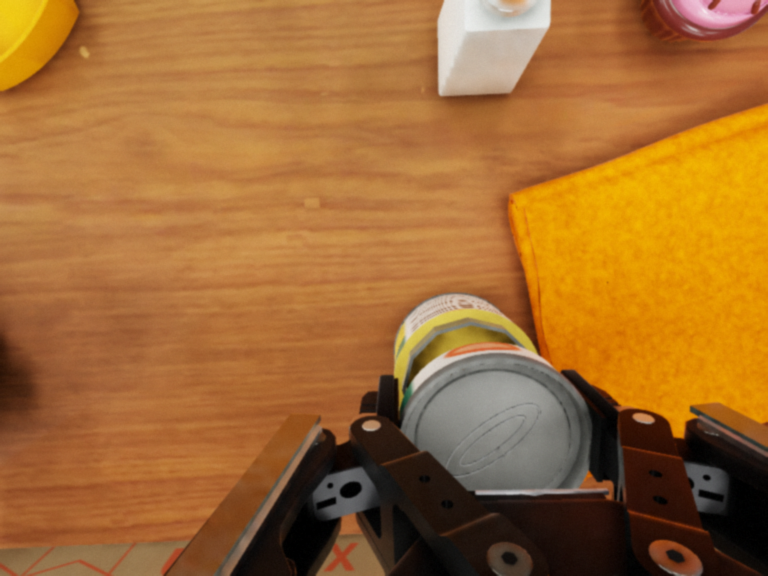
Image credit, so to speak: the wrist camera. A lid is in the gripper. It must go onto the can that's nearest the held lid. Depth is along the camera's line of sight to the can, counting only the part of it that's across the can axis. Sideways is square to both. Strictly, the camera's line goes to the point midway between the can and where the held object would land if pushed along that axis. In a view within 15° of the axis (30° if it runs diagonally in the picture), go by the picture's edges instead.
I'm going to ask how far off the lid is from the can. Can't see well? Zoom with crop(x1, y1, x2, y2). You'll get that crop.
crop(340, 296, 620, 576)
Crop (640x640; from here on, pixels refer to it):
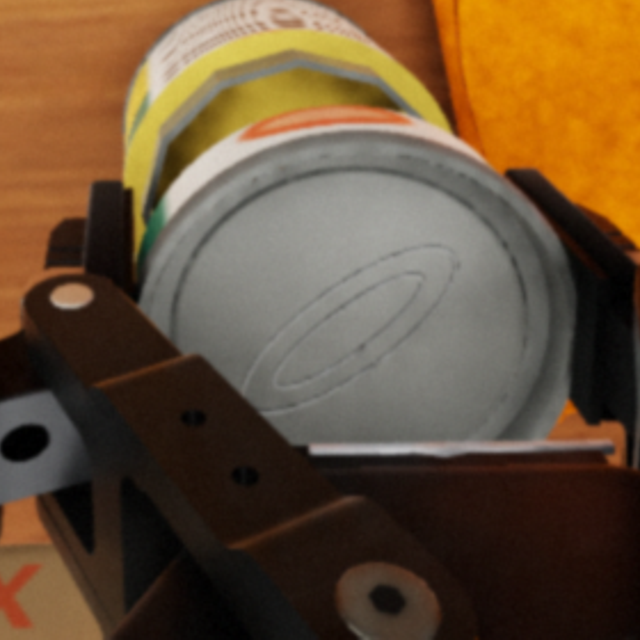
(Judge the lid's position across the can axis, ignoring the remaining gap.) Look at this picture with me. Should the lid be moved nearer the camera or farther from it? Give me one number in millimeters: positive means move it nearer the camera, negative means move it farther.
+5.1 mm
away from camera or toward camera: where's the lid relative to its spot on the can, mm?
away from camera, 5.1 mm
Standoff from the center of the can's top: 21.2 mm
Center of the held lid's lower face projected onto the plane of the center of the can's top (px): (309, 240)
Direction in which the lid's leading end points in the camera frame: [0.03, -0.22, 0.97]
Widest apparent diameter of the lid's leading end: 406 px
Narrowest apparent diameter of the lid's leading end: 360 px
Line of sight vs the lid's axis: 32.8 degrees
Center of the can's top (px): (300, 213)
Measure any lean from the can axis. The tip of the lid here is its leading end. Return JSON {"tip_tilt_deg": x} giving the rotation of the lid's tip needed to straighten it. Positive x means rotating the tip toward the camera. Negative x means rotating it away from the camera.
{"tip_tilt_deg": -4.4}
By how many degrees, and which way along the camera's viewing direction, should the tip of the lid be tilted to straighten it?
4.4° away from the camera
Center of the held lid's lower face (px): (333, 295)
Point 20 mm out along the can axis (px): (322, 262)
